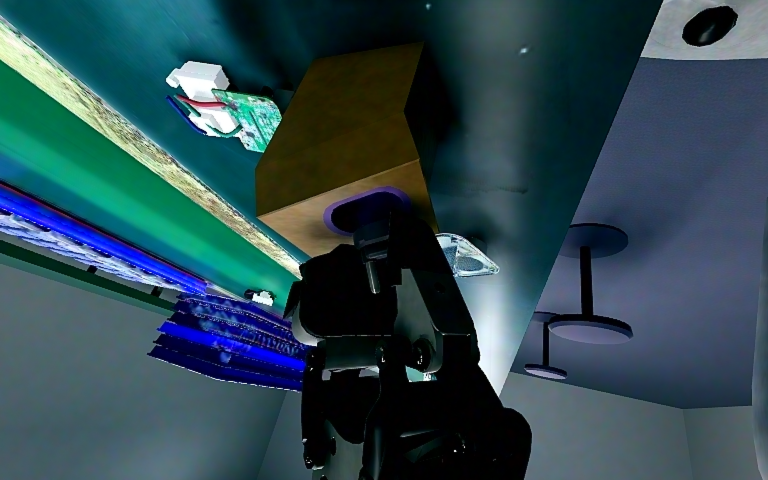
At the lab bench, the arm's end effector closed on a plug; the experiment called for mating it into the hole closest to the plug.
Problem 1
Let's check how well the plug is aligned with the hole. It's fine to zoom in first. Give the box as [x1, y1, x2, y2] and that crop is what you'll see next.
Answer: [290, 130, 460, 300]
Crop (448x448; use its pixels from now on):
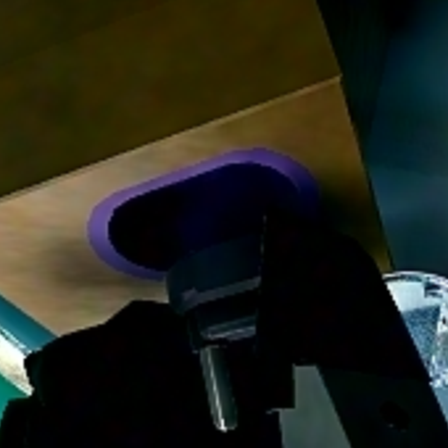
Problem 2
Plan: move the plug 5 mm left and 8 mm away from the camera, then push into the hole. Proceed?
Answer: Not yet. That move goes the wrong way. Tilt the plug's back end 13.4° toward the camera, pivoting on its leading end. Move the plug 5 mm left and 8 mm toward the camera. Then push it straight in.
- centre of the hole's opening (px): (205, 221)
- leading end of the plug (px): (246, 256)
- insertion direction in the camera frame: [-0.21, -0.87, 0.45]
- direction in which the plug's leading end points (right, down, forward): [-0.21, -0.95, 0.23]
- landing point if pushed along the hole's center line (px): (242, 237)
